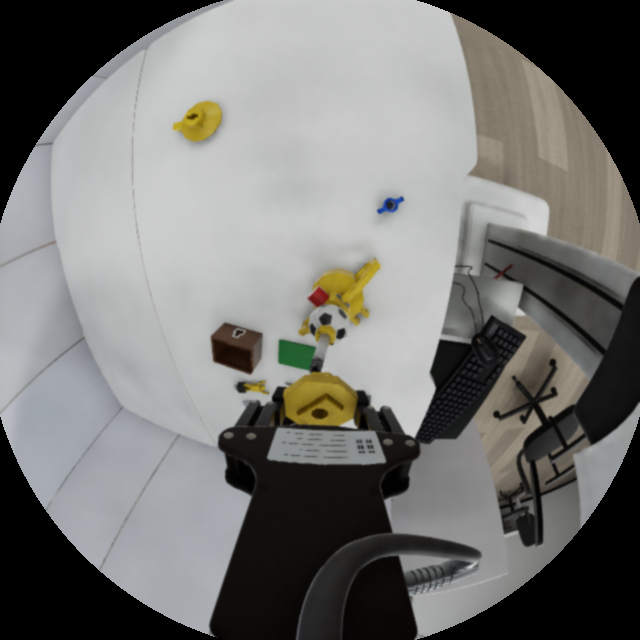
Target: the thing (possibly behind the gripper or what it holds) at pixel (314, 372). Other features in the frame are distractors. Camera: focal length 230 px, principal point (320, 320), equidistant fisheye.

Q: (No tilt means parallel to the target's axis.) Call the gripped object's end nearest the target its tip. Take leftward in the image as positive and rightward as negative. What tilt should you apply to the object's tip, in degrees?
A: -9°
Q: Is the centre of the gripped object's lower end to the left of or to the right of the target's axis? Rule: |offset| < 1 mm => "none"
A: right
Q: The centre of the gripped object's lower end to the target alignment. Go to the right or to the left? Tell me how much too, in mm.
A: 7 mm left
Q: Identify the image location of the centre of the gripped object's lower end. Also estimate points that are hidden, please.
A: (320, 386)
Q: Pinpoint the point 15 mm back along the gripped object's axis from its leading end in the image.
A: (320, 401)
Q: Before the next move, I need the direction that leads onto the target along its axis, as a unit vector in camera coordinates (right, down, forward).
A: [0.18, -0.46, 0.87]
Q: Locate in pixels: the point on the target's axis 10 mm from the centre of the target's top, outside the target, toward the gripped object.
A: (311, 380)
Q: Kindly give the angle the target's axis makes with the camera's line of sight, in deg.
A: 42
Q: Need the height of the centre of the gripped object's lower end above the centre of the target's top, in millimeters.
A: 17
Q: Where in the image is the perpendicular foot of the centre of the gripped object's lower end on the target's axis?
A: (310, 386)
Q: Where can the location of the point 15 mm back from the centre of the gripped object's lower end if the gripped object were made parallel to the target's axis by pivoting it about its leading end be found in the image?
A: (316, 400)
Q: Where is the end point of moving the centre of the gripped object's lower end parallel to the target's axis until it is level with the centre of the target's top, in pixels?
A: (324, 371)
